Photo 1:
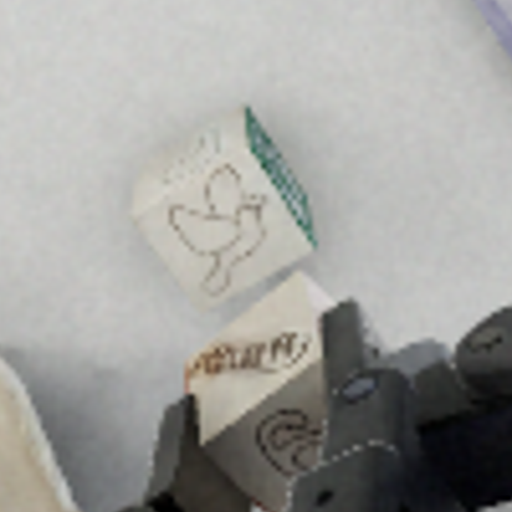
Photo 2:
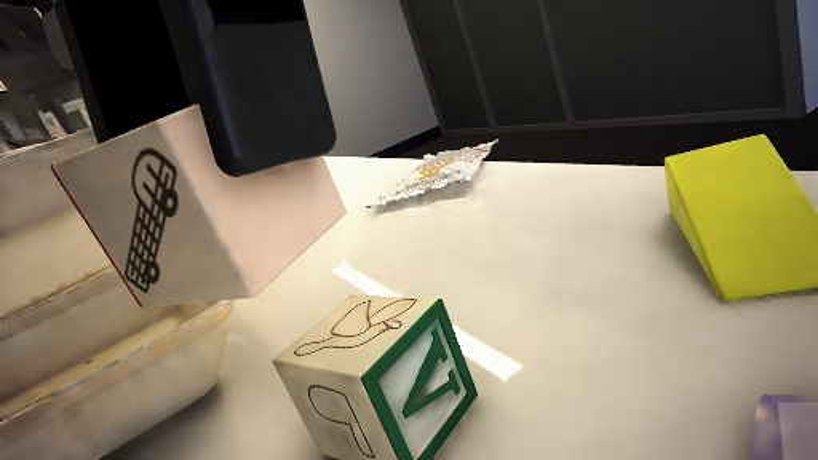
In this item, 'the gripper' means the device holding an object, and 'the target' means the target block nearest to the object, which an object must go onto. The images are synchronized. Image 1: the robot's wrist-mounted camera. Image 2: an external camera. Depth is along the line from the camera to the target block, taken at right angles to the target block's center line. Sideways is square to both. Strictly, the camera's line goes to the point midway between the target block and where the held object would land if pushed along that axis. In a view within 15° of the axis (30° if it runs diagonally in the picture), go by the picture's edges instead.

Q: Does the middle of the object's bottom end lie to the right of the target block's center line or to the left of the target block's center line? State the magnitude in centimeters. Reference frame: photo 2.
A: 1.42 cm left
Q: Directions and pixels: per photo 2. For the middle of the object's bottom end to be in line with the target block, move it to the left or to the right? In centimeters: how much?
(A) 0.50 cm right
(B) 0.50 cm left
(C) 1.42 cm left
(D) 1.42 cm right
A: D
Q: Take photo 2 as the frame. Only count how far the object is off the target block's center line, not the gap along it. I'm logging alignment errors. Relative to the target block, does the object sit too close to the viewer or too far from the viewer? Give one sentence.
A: It sits too close to the viewer.
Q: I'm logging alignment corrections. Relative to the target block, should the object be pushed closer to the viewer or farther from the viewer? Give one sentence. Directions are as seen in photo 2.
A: It should be pushed farther from the viewer.
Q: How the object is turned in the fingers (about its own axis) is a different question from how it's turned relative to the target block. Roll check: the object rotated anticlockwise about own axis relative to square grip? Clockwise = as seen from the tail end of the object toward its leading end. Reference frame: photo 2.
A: yes
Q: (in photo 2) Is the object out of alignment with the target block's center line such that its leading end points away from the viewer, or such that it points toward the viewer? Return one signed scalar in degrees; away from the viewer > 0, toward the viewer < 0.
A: +2
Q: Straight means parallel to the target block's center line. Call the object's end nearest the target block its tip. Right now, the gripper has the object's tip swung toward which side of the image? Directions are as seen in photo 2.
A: Right
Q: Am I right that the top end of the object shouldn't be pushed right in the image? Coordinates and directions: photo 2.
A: No
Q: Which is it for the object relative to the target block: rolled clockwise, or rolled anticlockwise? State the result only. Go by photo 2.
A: anticlockwise
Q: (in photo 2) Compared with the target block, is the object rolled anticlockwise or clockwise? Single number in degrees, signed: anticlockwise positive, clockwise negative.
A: +10
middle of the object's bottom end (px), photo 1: [286, 358]
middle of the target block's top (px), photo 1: [224, 233]
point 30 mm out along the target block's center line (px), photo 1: [228, 299]
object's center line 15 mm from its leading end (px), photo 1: [296, 403]
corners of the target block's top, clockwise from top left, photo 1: [126, 216], [251, 143], [320, 250], [200, 316]
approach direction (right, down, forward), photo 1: [-0.08, -0.55, 0.83]
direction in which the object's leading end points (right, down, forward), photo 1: [-0.12, -0.59, 0.80]
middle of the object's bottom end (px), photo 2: [248, 259]
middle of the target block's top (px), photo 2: [356, 328]
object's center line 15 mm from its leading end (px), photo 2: [209, 189]
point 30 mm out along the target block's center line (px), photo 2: [306, 213]
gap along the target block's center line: 2.88 cm
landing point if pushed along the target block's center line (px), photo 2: [307, 380]
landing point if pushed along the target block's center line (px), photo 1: [276, 289]
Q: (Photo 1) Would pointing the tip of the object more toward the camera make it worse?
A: Yes
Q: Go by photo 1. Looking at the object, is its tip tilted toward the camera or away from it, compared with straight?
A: toward
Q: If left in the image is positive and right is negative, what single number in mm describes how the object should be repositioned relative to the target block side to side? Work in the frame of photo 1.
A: +10.1 mm
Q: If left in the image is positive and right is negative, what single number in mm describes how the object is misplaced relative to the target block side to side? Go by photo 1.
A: -10.1 mm
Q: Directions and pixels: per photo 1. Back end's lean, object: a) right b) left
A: a
